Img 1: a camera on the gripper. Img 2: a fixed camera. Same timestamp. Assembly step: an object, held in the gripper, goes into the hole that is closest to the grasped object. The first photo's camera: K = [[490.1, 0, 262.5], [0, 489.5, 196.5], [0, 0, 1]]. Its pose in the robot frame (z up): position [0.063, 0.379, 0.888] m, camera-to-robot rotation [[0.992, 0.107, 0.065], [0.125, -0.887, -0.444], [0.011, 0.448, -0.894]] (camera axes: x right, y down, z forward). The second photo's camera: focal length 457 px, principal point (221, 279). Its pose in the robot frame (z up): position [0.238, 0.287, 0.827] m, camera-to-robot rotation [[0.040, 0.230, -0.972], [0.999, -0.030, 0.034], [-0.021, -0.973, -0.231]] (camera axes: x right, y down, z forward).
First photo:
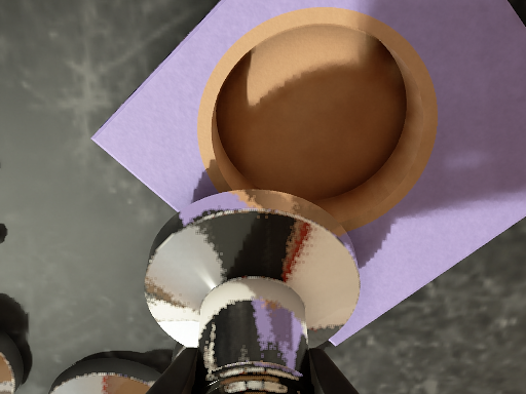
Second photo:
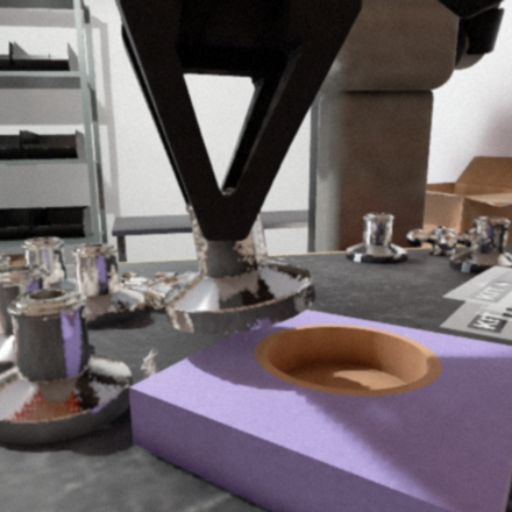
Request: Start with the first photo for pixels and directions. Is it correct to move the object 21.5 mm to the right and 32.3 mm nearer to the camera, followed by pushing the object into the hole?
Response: No. Swing the object's tail end 9° nearer to the camera, pivoting on its leading end. Then make that move, and slide it straight in.
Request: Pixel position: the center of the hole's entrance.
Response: (317, 134)
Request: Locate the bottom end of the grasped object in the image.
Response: (252, 273)
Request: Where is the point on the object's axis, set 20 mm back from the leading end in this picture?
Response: (252, 332)
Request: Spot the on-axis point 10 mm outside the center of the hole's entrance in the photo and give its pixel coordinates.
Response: (321, 147)
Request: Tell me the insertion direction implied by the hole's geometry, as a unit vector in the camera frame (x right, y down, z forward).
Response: [-0.01, -0.45, 0.89]
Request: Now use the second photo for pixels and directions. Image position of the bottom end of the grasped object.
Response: (240, 304)
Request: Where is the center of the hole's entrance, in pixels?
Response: (343, 353)
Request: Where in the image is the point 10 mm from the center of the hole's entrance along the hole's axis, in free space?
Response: (344, 326)
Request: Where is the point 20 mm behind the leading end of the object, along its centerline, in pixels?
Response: (231, 253)
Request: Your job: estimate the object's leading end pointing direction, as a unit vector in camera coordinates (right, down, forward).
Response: [0.17, 0.95, 0.26]
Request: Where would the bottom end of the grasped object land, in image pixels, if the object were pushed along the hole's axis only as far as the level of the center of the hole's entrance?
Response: (240, 343)
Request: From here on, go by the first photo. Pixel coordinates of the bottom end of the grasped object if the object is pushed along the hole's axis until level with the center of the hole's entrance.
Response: (253, 243)
